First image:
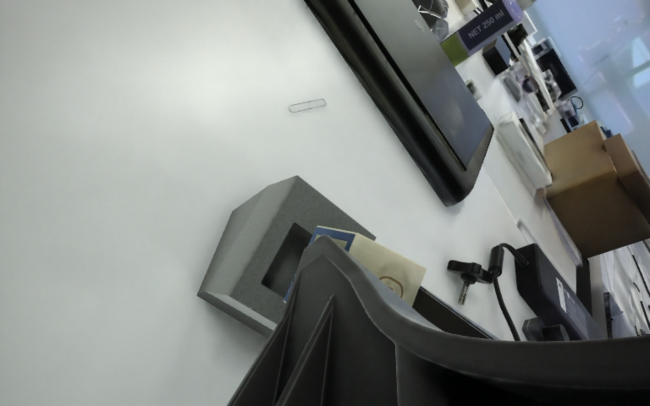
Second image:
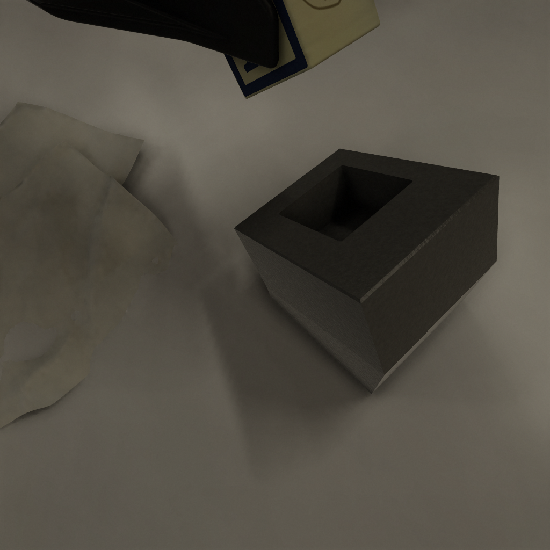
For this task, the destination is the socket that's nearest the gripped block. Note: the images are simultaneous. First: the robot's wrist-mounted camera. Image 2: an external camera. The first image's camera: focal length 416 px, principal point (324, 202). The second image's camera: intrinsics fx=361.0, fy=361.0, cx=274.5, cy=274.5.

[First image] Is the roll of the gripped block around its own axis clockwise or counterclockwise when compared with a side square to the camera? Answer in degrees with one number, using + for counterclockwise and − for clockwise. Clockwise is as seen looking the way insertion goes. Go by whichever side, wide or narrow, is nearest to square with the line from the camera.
-1

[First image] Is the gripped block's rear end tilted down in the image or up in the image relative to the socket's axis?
Down

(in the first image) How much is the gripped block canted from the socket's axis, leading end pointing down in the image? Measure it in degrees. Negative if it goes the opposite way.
-9

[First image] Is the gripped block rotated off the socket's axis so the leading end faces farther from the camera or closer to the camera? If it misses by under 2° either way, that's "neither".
Farther

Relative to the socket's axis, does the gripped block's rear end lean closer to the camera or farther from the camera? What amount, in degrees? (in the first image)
6° closer

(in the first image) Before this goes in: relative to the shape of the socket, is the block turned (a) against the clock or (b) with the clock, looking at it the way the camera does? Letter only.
a

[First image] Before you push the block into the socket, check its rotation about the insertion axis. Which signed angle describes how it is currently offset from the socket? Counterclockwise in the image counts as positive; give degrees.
+9°

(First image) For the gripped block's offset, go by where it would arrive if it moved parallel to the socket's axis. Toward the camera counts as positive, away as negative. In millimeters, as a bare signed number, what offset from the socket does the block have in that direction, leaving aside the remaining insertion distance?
9.6
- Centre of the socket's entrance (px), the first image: (304, 269)
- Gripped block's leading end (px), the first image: (332, 277)
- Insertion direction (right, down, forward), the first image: [-0.54, 0.12, 0.84]
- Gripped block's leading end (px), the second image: (309, 64)
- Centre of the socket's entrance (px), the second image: (341, 198)
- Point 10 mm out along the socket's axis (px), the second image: (333, 171)
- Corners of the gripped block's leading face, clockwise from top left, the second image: (244, 100), (308, 61), (382, 24), (311, 69)
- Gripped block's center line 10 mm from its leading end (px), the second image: (294, 25)
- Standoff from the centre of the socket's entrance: 37.8 mm
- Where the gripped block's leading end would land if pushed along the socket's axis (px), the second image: (342, 181)
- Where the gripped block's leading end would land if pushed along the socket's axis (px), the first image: (285, 274)
